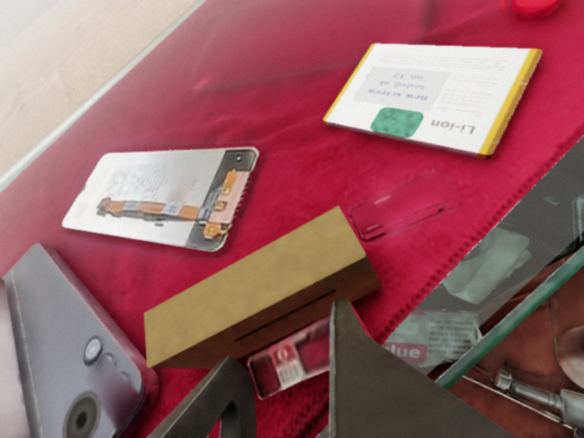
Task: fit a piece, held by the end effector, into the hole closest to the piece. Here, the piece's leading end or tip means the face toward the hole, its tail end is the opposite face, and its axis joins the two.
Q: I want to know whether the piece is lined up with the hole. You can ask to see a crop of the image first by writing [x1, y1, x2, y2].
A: [220, 230, 400, 410]
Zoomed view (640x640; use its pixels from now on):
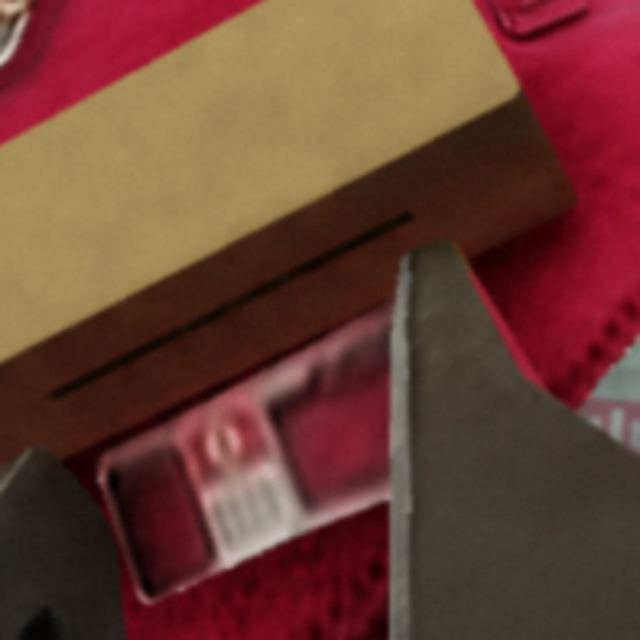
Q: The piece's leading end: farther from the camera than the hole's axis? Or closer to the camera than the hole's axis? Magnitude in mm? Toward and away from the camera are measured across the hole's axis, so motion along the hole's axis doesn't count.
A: 0.2 mm farther
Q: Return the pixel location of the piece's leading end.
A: x=249, y=370
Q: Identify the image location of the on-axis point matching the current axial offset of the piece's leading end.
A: x=245, y=371
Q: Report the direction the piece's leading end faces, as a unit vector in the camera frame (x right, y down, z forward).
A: [-0.40, -0.83, 0.39]
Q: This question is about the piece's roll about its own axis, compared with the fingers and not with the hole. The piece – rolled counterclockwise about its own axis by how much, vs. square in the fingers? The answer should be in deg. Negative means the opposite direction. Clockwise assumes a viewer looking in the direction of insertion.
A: +10
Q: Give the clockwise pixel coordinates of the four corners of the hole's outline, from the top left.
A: x=38, y=397, x=408, y=210, x=416, y=218, x=55, y=400
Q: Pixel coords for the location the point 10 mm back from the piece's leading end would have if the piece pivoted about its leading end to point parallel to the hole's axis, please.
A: x=284, y=473
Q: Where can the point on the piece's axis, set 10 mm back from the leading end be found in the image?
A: x=290, y=471
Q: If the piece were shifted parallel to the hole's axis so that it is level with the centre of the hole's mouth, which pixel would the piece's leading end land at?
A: x=228, y=308
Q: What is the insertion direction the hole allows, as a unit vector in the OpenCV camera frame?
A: [-0.33, -0.76, 0.55]
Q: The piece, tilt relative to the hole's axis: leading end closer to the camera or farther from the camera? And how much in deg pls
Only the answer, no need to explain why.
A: 10° closer
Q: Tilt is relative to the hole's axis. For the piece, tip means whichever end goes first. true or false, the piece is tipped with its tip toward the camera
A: true
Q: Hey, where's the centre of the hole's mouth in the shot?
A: x=224, y=309
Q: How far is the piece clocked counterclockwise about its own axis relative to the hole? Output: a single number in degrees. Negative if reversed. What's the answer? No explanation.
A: +11
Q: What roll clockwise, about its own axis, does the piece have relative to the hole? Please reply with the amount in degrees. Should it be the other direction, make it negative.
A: -11
